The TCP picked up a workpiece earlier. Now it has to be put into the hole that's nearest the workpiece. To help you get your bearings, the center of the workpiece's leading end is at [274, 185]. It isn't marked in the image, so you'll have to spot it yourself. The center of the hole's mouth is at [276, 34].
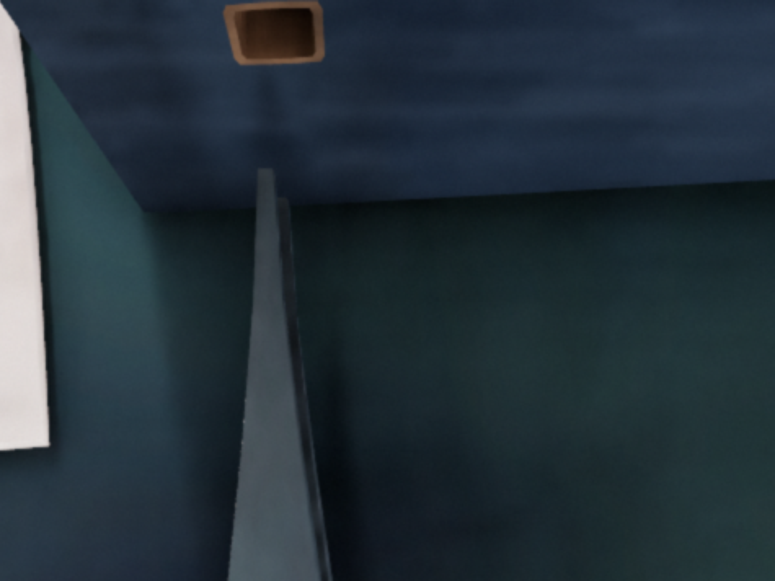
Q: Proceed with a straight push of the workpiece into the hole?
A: Not yet. Swing the workpiece's rear end 5.4° away from the viewer, pivoting on its leading end. Turn it 8.7° clockwise, as seen from its rear end. Then push it straight in.
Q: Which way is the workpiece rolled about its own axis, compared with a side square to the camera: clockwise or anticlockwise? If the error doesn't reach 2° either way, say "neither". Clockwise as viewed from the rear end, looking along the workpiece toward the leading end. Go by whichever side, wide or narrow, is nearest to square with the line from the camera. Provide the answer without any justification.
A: Anticlockwise
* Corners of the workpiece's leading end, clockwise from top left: [256, 168], [273, 165], [290, 201], [274, 203]
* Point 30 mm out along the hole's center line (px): [288, 478]
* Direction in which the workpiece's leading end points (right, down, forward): [-0.02, -0.97, 0.24]
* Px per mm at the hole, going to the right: 14.7
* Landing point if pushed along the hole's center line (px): [270, 37]
